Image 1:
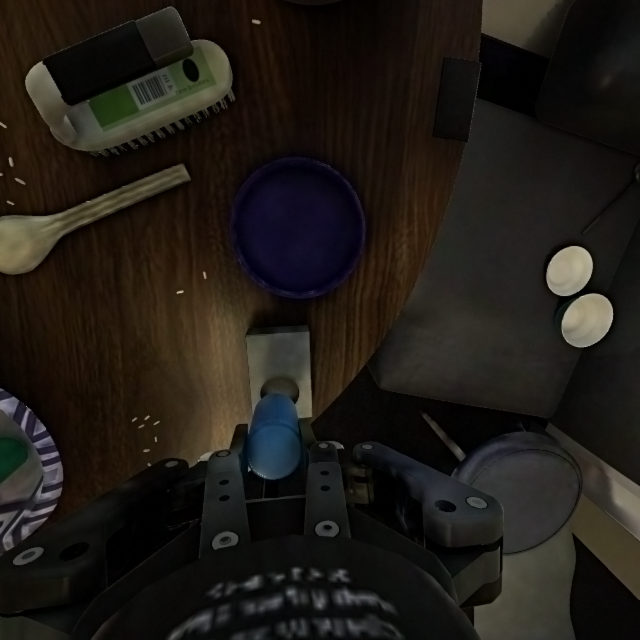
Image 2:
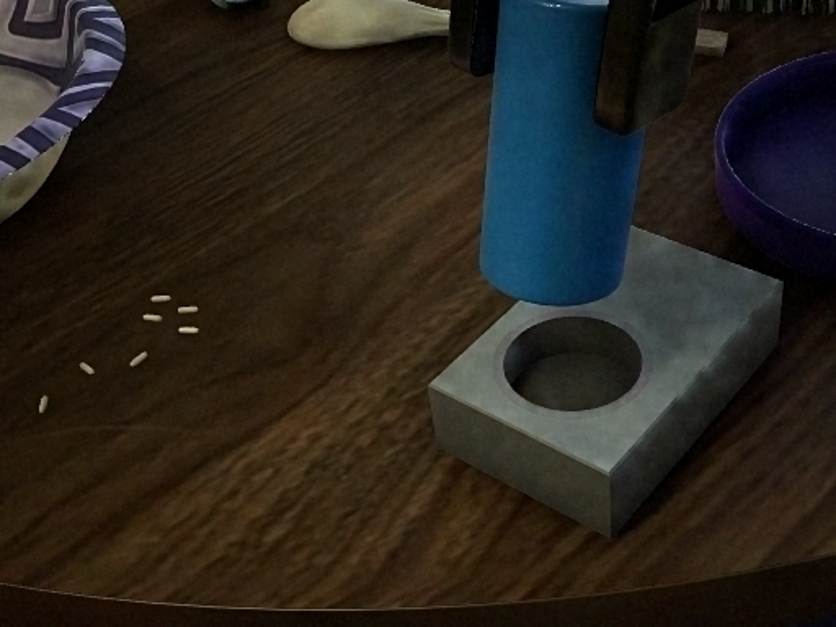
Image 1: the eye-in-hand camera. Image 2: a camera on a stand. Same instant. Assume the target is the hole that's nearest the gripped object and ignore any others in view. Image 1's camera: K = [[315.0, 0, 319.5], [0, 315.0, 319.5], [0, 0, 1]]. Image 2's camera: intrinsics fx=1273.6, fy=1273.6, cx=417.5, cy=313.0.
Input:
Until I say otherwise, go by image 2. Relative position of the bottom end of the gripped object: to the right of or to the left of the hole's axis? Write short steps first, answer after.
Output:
Leading end at (550,270), hole at (572,361)
Gap along the axis ≈ 25.7 mm
Pushed straight in, it lands at (556,362)
Its miss has a component of 16.2 px to the left
Scale that way ≈ 4.65 px/mm
Offset = 16.2 / 4.65 = 3.5 mm
=> left

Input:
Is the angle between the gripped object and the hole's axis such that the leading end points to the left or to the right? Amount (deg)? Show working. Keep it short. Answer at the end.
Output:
Leading end at (550,270)
50 mm back along its center line: (577,34)
If it were straight, that would be at (537,53)
The difference has a component of 41.7 px to the right
At about 5.59 px/mm, that's 41.7 / 5.59 = 7.5 mm
Its rear end leans asin(7.5 / 50) = 9° that way, so its leading end points to the left
=> left, 9 degrees

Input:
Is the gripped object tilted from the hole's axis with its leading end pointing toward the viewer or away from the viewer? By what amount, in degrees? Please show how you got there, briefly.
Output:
If it were straight, the gripped object would be seen about 51° from end-on
It's seen about 60° from end-on
Its rear end leans 60 - 51 = 9° away from the viewer, so its leading end points toward the viewer
=> toward, 9 degrees
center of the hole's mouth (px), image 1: (279,393)
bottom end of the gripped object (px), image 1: (275,413)
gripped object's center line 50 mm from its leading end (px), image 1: (274,443)
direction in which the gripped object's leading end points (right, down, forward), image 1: [-0.13, -0.02, 0.99]
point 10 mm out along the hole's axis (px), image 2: (570,327)
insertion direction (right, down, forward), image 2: [0.12, 0.75, 0.65]
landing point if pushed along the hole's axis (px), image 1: (276,396)

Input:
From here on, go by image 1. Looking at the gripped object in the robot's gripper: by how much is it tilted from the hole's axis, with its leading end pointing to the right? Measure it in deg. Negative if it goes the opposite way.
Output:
0
